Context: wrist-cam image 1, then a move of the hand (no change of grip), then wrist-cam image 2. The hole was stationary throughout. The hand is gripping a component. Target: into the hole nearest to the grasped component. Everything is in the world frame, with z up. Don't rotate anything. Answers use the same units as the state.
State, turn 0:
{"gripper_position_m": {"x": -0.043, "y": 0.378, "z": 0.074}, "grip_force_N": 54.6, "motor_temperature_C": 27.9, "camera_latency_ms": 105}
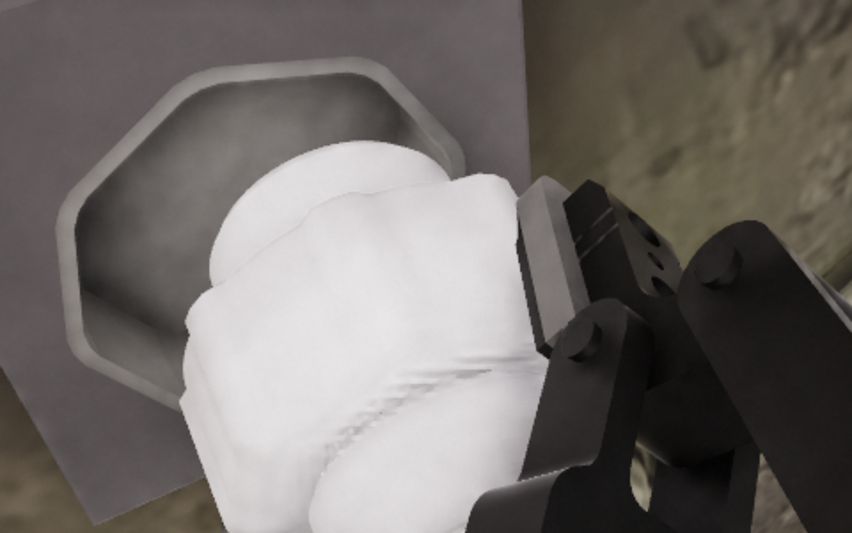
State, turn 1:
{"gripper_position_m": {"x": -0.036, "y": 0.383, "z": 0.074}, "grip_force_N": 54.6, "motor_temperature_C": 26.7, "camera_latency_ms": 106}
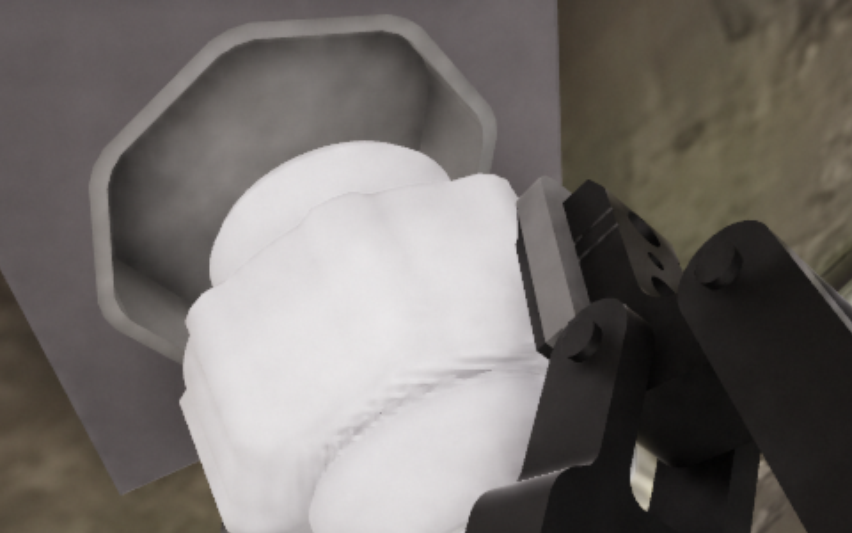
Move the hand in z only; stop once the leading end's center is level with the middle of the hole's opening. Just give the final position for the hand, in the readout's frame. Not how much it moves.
{"x": -0.036, "y": 0.383, "z": 0.068}
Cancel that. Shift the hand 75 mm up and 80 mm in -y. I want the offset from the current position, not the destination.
{"x": 0.000, "y": -0.080, "z": 0.075}
